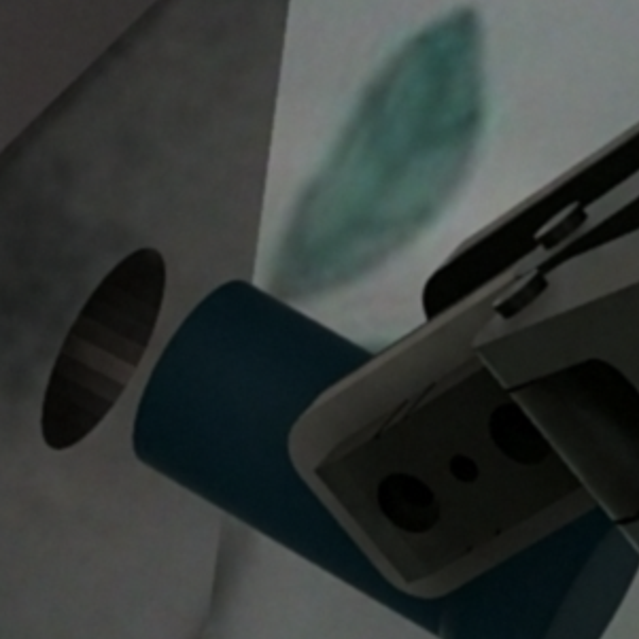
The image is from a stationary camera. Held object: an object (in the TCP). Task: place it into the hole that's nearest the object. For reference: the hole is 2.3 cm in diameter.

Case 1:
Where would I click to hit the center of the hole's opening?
(104, 349)
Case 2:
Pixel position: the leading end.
(191, 370)
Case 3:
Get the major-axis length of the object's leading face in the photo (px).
209 px
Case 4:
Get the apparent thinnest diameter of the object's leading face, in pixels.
69 px
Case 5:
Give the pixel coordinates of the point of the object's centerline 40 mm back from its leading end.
(519, 560)
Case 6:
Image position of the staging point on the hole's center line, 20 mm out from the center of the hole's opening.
(269, 435)
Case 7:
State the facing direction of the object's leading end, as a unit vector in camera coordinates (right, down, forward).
[-0.82, -0.49, 0.30]
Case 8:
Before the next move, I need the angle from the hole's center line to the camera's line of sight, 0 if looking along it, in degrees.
70.0 degrees
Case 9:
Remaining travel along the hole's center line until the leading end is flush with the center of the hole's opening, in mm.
8.9 mm
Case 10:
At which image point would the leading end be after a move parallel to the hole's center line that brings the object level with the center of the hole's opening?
(118, 332)
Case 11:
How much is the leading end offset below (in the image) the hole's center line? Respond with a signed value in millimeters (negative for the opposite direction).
-2.2
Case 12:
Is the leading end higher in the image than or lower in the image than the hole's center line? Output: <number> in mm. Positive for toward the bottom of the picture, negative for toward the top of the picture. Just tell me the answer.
-2.2
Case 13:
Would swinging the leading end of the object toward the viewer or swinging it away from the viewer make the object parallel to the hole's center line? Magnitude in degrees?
Toward, 0.7 degrees
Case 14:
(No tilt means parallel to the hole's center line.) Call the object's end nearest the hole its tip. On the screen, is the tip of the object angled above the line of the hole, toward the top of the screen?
Yes
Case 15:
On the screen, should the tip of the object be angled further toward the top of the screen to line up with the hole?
No
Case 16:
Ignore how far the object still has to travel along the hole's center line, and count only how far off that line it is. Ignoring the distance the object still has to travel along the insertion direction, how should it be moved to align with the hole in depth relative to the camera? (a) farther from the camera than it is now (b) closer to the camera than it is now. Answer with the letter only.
b
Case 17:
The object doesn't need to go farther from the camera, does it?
No, it doesn't.
